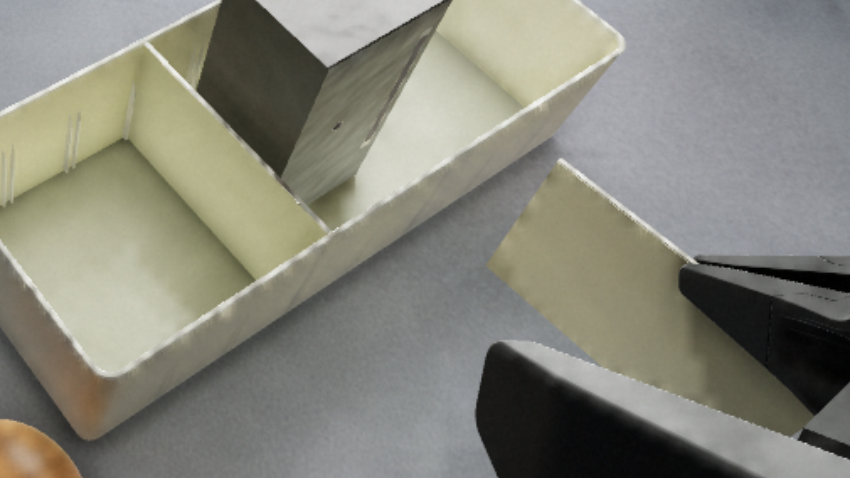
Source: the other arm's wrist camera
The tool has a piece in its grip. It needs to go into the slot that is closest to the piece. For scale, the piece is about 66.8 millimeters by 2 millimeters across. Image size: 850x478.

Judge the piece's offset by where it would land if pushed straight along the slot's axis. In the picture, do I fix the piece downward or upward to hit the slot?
Fix it upward in the picture.

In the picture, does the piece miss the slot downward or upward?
It misses downward in the picture.

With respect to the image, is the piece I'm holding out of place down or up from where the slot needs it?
down

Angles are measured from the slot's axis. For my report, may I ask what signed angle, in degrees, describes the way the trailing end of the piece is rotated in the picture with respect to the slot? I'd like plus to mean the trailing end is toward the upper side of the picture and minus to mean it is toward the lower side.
+3°

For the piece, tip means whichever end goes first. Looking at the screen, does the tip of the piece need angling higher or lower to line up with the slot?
Higher

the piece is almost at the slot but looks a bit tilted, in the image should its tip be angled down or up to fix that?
its tip should be angled up.

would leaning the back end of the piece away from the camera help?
yes

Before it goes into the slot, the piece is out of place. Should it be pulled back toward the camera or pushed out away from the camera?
Pulled back
